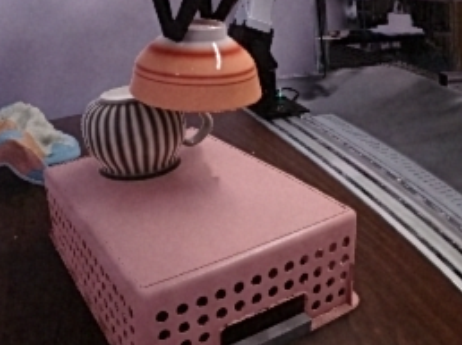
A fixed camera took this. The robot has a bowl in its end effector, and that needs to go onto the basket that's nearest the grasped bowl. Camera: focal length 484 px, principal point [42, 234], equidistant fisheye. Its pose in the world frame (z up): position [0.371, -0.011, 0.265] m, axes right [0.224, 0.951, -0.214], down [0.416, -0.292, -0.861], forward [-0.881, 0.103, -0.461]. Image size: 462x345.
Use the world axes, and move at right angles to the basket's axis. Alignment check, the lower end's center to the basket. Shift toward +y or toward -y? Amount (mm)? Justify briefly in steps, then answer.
Move to the right ≈ -26.1 mm, along [0.45, 0.89, 0.00]
Move away from the viewer ≈ -15.1 mm, along [-0.89, 0.45, 0.00]
y: -26.1 × 0.89 + -15.1 × 0.45 = -30.0 mm
=> -y, 30.0 mm

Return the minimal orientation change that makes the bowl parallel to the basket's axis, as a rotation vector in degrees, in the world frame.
[4, -7, 0]

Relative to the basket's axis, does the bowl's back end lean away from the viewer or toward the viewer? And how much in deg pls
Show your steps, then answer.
If it were straight, the bowl would be seen about 76° from end-on
It's seen about 72° from end-on
Its back end leans 76 - 72 = 4° toward the viewer, so its lower end points away from the viewer
=> toward, 4 degrees

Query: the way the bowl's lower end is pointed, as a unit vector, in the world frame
[-0.12, -0.07, -0.99]

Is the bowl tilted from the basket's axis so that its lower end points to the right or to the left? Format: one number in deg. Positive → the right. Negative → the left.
-6

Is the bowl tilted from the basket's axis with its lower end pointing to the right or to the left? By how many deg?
left, 6 degrees

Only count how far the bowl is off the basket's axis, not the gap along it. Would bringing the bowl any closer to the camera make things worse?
No

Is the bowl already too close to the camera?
No

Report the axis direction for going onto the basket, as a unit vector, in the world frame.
[0.00, 0.00, -1.00]
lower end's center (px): [195, 89]
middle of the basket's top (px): [176, 183]
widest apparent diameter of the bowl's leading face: 132 px
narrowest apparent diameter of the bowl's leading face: 41 px
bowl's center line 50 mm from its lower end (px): [194, 33]
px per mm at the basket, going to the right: 1.1
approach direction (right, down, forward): [0.21, 0.86, 0.46]
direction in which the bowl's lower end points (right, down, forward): [0.12, 0.82, 0.56]
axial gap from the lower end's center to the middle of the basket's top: 80.3 mm
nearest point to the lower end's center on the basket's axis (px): [165, 97]
